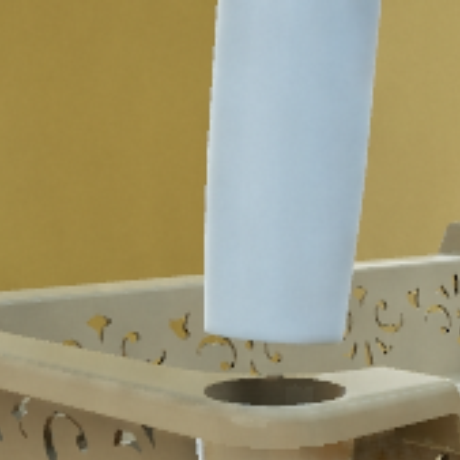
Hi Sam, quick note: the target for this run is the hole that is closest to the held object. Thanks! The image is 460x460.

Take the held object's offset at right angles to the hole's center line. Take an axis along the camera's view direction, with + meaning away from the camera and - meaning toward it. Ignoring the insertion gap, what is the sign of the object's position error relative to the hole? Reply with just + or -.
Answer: -
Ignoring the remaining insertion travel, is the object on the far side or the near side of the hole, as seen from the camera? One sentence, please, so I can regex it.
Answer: It is on the near side.
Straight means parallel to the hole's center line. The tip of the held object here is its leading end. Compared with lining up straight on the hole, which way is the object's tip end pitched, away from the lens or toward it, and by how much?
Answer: Toward the lens, 5.0°
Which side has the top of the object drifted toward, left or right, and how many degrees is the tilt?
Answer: Right, 5.1°
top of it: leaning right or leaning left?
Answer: right
